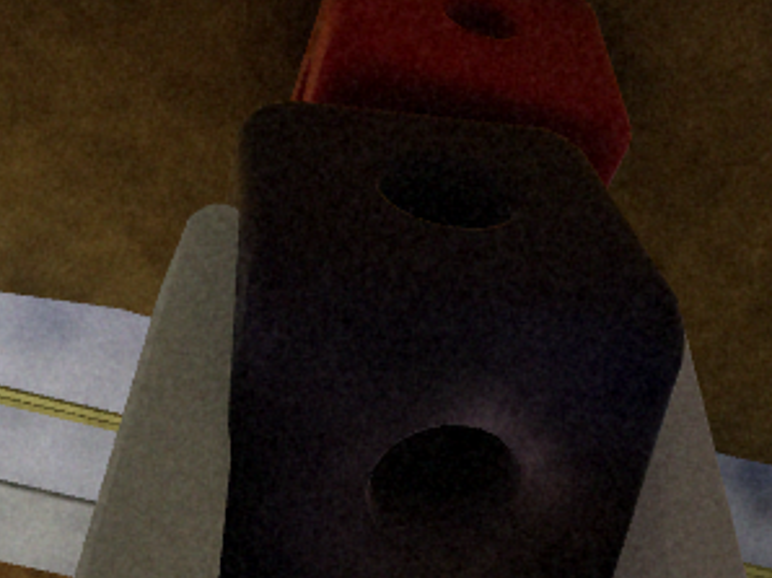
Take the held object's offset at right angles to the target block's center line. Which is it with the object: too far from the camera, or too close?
Too far from the camera, 0.8 mm.
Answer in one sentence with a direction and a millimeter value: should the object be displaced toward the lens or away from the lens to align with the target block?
It should be displaced 0.8 mm toward the lens.
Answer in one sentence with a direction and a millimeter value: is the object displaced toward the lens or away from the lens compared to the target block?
It is displaced 0.8 mm away from the lens.
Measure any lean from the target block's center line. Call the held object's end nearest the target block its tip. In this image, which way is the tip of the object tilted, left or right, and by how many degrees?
Left, 10 degrees
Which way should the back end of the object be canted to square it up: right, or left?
It should be canted left.
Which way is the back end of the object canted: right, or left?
It's canted right.
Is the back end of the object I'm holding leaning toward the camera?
Yes.
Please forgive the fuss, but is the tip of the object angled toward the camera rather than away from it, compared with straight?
No
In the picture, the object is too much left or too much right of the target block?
Too much left
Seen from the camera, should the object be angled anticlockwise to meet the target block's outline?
No
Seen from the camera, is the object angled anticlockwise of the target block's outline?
Yes
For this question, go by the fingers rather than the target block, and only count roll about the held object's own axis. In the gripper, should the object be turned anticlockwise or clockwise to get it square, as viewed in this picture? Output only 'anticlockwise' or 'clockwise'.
clockwise
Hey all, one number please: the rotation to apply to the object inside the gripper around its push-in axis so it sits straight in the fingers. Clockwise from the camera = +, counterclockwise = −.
5°
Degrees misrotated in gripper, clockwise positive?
-5°
